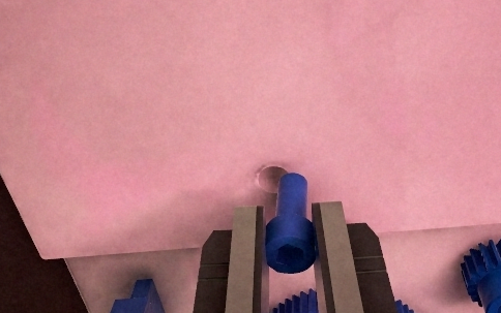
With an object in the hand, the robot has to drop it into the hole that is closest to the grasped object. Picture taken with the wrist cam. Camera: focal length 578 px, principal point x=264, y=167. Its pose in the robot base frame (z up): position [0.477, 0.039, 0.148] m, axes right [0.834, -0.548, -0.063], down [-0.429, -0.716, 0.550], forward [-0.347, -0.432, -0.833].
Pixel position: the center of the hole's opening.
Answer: x=274, y=180
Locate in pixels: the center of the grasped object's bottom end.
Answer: x=293, y=183
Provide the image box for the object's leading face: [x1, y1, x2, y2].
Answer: [278, 171, 307, 194]
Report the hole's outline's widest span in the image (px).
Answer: 31 px
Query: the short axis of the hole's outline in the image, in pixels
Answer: 26 px
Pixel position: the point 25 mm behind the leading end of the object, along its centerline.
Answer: x=289, y=250
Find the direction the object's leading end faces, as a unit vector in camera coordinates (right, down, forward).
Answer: [0.07, -0.60, 0.80]
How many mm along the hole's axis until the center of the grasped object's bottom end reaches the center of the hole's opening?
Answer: 1.4 mm
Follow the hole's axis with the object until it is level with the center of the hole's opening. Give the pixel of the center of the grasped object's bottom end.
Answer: x=293, y=180
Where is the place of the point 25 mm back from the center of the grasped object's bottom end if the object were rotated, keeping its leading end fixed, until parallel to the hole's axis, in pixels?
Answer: x=290, y=246
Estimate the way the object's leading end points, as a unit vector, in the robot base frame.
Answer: [0.04, 0.04, -1.00]
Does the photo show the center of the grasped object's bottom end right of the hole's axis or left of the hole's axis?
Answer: right
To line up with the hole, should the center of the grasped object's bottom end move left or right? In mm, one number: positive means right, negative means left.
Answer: -5.0
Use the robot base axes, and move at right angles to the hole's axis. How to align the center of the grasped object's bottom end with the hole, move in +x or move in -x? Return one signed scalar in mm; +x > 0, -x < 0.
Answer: -4.3
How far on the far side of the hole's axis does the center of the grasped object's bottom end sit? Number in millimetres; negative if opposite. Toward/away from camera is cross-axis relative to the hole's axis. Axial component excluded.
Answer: -0.4
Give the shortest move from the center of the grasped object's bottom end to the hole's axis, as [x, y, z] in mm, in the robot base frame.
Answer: [-4.3, 2.6, 0.0]
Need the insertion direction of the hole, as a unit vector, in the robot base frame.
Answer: [0.00, 0.00, -1.00]
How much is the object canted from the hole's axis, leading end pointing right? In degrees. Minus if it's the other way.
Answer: 0
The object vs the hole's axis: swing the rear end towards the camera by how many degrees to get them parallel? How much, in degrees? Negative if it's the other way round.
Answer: +3
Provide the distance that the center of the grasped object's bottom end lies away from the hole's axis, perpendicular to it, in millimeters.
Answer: 5.1 mm
